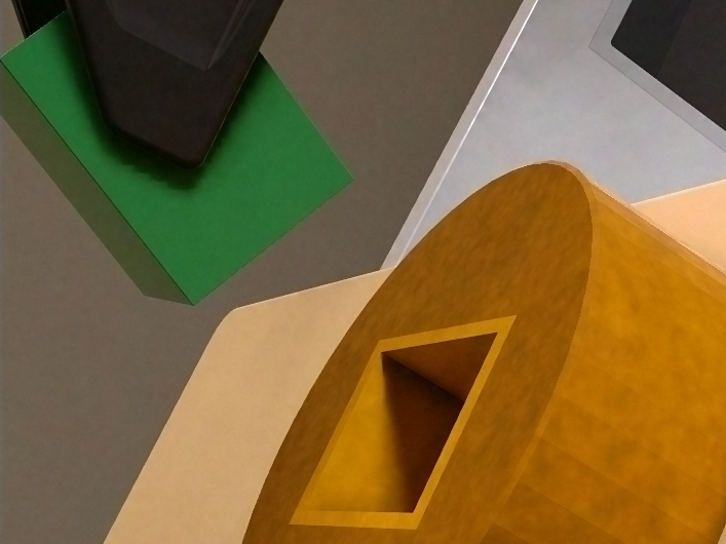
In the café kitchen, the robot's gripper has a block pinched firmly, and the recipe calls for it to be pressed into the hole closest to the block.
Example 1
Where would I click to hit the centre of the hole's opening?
[395, 425]
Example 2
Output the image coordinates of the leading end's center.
[243, 241]
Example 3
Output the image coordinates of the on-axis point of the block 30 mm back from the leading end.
[103, 58]
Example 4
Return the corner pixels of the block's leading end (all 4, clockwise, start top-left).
[144, 296], [285, 186], [354, 179], [193, 306]
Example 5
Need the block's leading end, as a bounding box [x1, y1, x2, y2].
[144, 179, 354, 306]
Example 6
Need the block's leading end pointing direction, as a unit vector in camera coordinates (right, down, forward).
[0.57, 0.78, 0.26]
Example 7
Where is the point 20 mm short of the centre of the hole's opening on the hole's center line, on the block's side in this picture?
[279, 357]
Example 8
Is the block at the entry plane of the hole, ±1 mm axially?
No
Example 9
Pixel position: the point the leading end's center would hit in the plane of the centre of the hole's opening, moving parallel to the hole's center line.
[443, 362]
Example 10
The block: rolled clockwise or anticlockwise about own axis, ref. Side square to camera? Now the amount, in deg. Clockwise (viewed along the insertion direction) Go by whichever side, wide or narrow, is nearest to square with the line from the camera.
Anticlockwise, 9°
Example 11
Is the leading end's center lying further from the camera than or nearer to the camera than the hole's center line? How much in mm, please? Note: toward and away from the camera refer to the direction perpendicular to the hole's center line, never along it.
Nearer, 4 mm
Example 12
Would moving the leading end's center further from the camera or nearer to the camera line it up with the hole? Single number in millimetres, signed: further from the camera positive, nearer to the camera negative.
4
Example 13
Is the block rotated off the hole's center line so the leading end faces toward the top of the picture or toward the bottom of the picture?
Down
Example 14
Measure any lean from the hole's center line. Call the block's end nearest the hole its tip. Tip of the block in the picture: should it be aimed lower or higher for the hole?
higher
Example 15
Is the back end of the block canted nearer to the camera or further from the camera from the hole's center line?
Further
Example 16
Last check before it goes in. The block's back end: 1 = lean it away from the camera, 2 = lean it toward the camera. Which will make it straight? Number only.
2
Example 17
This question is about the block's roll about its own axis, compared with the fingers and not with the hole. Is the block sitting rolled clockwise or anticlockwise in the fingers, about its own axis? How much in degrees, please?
Clockwise, 1°
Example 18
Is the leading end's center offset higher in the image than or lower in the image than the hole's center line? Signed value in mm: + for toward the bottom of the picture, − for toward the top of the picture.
-11
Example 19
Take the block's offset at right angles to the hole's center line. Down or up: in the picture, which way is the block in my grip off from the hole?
up
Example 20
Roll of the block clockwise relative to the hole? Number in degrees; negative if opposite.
11
